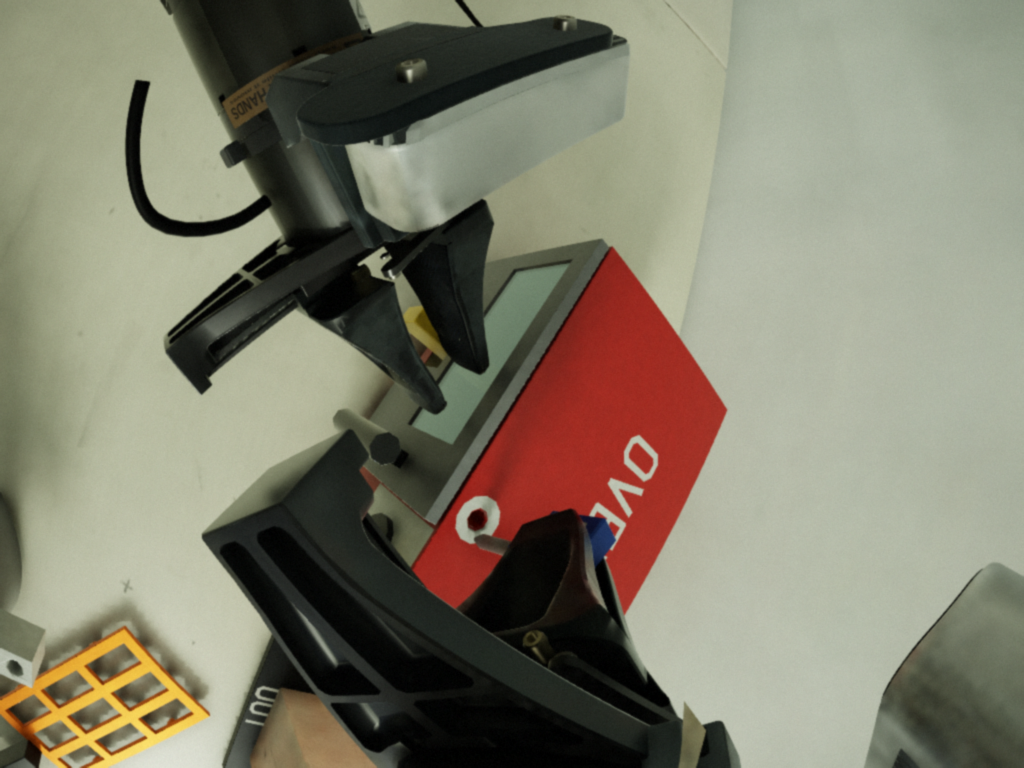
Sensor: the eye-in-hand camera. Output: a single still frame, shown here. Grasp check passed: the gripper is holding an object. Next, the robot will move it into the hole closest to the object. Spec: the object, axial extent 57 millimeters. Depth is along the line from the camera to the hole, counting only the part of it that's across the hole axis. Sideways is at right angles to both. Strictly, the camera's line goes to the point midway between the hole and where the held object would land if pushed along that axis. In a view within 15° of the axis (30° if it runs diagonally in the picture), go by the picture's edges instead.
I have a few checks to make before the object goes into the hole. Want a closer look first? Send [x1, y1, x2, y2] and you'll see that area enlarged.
[440, 480, 540, 580]
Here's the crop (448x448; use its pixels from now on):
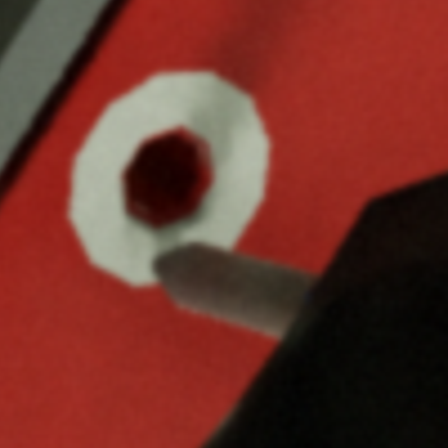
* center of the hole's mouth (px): (171, 179)
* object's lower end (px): (159, 265)
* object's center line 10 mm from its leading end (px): (226, 285)
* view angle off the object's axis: 36°
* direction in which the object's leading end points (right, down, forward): [-0.63, 0.09, 0.78]
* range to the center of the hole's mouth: 18.9 cm
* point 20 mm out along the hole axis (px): (297, 260)
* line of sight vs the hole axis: 37°
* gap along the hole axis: 1.0 mm
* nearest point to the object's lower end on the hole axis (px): (177, 183)
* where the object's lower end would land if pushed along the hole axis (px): (154, 260)
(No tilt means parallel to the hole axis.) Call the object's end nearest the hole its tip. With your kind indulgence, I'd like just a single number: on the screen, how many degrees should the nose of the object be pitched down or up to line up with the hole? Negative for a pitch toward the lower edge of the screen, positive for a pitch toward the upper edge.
+11°
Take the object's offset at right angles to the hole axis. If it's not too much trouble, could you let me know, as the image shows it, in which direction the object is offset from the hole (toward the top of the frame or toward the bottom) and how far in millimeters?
Toward the bottom of the frame, 6.9 mm
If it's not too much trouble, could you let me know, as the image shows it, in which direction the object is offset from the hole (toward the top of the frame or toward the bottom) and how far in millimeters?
Toward the bottom of the frame, 6.9 mm
